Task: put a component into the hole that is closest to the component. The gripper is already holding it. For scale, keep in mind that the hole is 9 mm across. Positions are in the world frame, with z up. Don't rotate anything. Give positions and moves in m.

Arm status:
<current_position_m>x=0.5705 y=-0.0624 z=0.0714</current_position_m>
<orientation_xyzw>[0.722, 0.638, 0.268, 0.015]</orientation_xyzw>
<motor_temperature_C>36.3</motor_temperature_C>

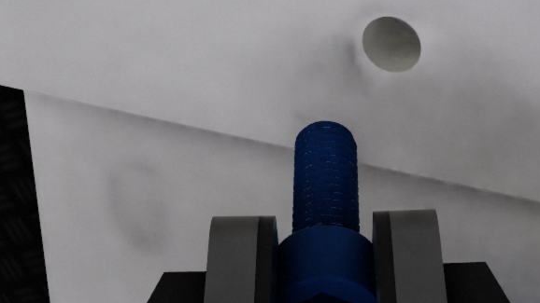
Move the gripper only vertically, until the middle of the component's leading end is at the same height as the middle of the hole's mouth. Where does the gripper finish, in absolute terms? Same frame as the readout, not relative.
x=0.5705 y=-0.0624 z=0.0442
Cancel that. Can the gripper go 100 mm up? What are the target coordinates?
x=0.5705 y=-0.0624 z=0.1714
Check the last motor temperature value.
36.3 C
